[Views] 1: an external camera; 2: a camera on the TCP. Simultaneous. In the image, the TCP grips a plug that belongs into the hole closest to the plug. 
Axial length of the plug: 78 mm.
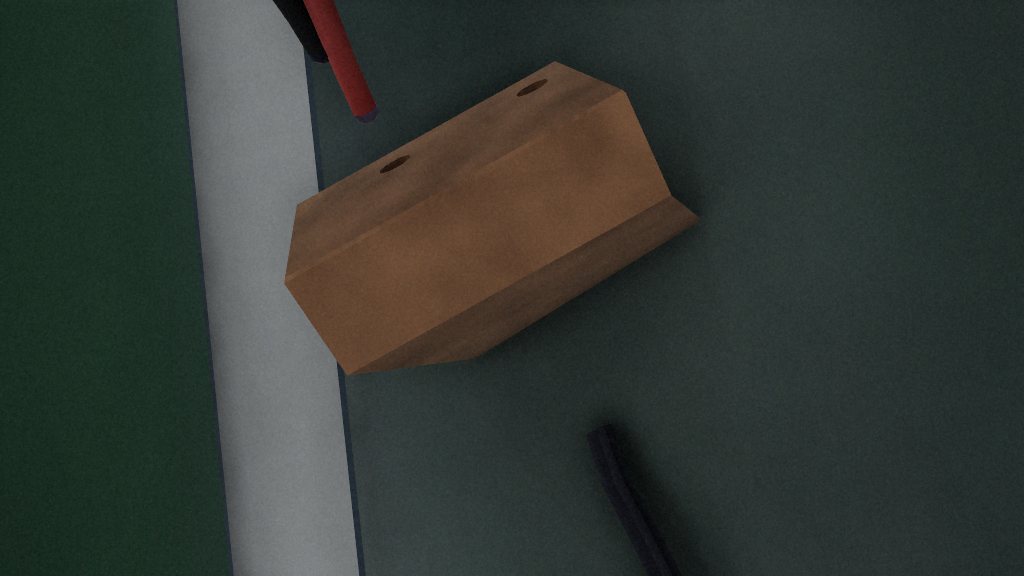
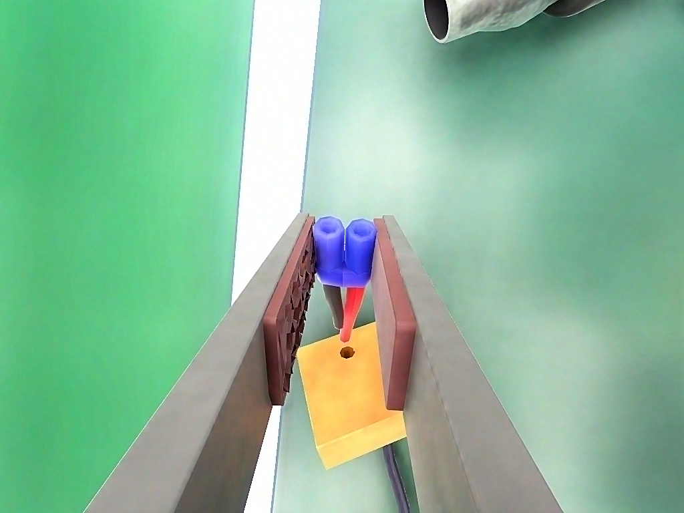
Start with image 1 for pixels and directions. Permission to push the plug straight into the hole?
No. Swing the plug's tail end 3 degrees to the left and 19 degrees further from the camera, pivoting on its leading end. Then slide it straight in.
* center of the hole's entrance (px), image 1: [394, 164]
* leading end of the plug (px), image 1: [370, 121]
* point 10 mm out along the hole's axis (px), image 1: [370, 122]
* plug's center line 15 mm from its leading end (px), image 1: [338, 57]
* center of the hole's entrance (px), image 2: [347, 352]
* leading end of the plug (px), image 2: [344, 339]
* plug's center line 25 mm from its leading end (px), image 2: [345, 315]
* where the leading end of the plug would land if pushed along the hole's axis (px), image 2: [347, 352]
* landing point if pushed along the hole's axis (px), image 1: [395, 163]
